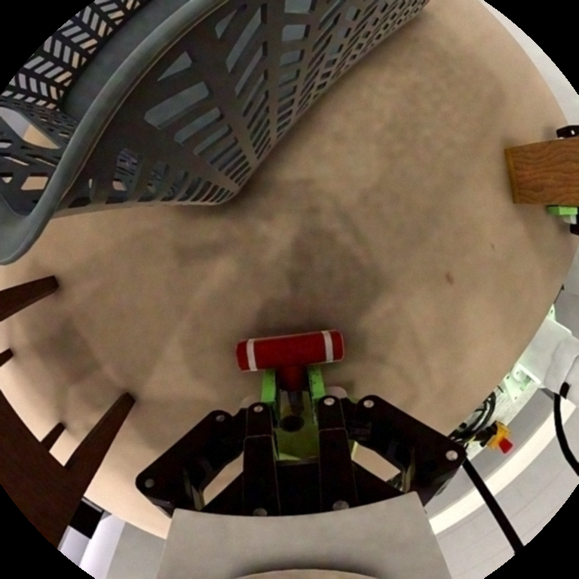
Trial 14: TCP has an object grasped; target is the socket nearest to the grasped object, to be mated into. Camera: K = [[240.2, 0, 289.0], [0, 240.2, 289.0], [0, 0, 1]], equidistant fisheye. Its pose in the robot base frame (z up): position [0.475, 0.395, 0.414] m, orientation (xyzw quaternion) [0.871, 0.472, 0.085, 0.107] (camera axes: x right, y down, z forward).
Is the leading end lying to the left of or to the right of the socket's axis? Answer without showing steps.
right
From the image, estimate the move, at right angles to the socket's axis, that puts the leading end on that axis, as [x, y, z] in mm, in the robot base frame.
[-1.9, -3.9, 4.5]
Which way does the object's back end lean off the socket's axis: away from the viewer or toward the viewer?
away
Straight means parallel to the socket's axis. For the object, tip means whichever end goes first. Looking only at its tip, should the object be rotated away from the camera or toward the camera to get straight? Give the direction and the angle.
Away from the camera, 13.6°
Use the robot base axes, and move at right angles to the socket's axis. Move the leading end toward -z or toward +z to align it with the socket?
+z
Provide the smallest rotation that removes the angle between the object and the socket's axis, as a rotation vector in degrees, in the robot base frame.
[6, 12, 0]
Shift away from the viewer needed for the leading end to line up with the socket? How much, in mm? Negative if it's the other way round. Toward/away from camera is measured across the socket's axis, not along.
-4.3
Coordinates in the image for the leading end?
(297, 415)
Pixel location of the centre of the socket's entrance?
(292, 423)
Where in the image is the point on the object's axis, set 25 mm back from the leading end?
(293, 382)
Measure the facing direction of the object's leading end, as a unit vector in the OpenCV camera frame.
[0.11, 0.99, 0.04]
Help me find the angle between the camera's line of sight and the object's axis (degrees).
58.0
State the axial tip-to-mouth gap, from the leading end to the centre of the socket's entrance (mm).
3.0
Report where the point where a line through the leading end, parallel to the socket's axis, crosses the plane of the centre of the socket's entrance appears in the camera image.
(298, 417)
